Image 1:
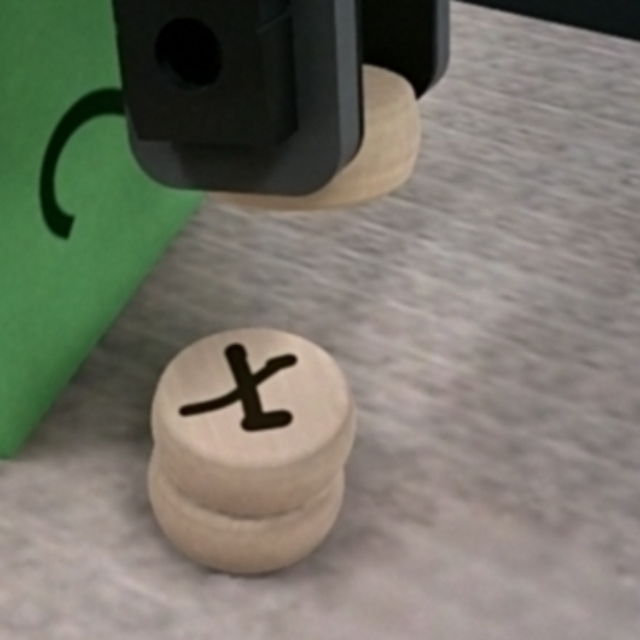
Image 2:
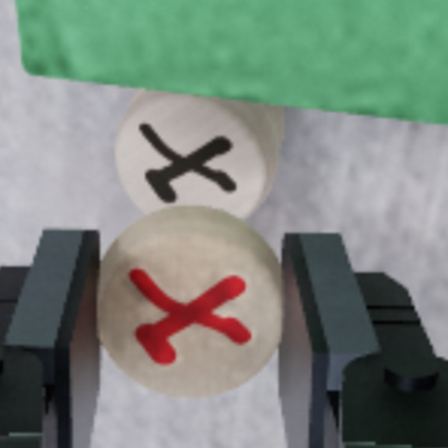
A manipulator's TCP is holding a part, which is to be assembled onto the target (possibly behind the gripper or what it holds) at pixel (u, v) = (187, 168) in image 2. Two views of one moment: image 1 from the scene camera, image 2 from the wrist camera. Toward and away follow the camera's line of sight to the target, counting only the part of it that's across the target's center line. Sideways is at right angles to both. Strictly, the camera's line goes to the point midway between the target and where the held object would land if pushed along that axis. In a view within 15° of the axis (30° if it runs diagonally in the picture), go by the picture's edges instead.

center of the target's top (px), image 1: (252, 389)
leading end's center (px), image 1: (302, 177)
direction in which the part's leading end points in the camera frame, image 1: [0.07, 0.89, 0.45]
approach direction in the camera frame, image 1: [0.06, 0.72, 0.69]
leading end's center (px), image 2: (190, 285)
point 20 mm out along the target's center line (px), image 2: (148, 235)
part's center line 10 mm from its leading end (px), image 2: (189, 319)
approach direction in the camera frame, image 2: [0.31, -0.48, 0.82]
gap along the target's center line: 27 mm
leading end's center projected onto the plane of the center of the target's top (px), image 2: (237, 190)
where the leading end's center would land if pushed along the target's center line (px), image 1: (297, 354)
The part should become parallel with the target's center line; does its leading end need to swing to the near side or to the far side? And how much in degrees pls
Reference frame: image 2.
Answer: near side, 14 deg
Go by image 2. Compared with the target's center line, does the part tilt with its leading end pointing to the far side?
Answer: yes
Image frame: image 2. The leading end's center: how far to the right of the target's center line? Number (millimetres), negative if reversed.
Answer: 8
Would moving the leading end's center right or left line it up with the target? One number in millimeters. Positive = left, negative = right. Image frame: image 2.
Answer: 8
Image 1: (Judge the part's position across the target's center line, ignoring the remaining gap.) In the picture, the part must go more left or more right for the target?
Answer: More left
